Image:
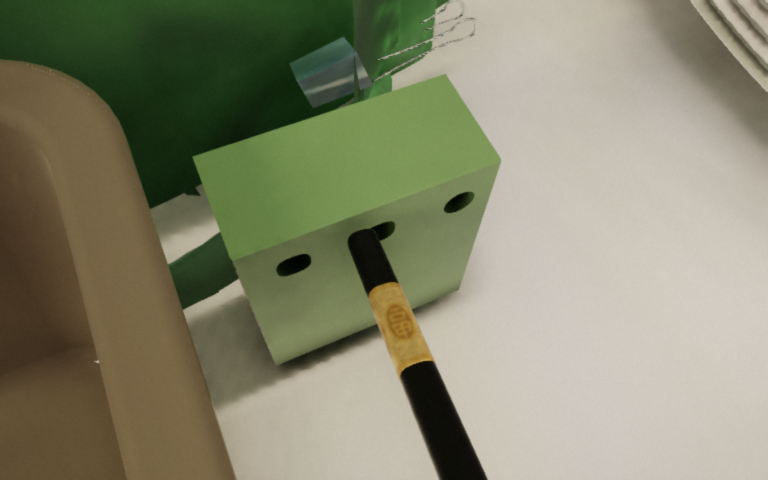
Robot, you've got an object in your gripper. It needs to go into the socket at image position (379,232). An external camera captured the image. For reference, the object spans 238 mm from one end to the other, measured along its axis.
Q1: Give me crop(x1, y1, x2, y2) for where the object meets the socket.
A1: crop(230, 170, 420, 360)
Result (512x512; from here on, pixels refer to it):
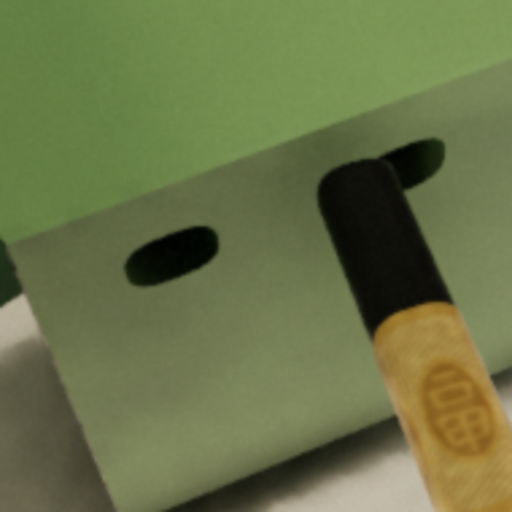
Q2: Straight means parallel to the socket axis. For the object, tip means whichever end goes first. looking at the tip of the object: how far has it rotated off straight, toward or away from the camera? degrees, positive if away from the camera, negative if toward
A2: +19°
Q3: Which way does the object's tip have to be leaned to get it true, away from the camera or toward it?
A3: Toward
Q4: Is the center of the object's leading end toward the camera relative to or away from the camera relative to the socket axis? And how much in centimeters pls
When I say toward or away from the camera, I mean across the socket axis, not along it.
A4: Toward, 0.98 cm
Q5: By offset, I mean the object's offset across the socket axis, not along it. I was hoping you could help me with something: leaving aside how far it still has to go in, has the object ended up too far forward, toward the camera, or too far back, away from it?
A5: forward
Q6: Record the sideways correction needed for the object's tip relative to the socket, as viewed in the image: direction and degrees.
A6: Left, 2°
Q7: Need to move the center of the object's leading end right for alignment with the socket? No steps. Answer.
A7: Yes
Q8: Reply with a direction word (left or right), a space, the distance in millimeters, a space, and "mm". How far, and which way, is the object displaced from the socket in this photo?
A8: left 4.2 mm
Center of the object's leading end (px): x=354, y=185
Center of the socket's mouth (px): x=401, y=169
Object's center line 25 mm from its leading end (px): x=450, y=413
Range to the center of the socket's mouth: 14.8 cm
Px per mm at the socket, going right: 11.3
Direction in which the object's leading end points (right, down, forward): [-0.30, -0.65, 0.70]
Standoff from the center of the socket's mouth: 0.41 cm
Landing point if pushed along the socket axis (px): x=335, y=145
